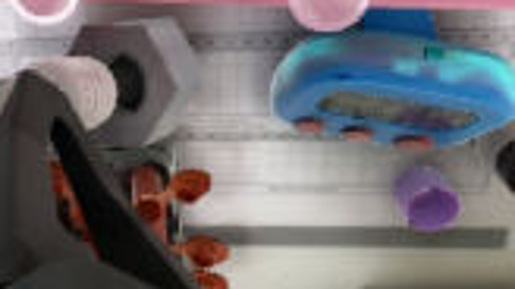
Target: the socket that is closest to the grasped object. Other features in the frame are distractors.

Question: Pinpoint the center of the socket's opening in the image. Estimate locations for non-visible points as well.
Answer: (111, 85)
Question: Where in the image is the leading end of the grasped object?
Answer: (86, 91)
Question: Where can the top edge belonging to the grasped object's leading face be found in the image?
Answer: (80, 57)
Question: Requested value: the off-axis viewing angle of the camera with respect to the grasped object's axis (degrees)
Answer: 27 degrees
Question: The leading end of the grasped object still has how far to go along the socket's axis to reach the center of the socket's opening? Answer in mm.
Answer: Can't tell exactly from this far: probably 0 to 21 mm. A closer look would settle it.
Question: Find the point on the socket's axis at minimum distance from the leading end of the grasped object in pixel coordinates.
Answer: (97, 87)
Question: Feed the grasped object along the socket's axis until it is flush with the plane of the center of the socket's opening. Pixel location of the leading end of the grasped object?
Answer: (101, 88)
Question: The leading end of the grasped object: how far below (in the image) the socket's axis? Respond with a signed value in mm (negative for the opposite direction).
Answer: 0
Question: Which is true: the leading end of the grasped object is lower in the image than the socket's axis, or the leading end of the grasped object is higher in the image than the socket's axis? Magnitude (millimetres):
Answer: 0 mm
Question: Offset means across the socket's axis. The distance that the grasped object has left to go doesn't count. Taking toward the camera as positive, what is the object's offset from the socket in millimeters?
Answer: -4 mm
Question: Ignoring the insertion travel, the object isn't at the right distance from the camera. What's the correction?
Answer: Bring it closer to the camera.
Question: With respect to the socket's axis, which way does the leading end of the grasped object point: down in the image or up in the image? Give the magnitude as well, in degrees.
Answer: 0 degrees
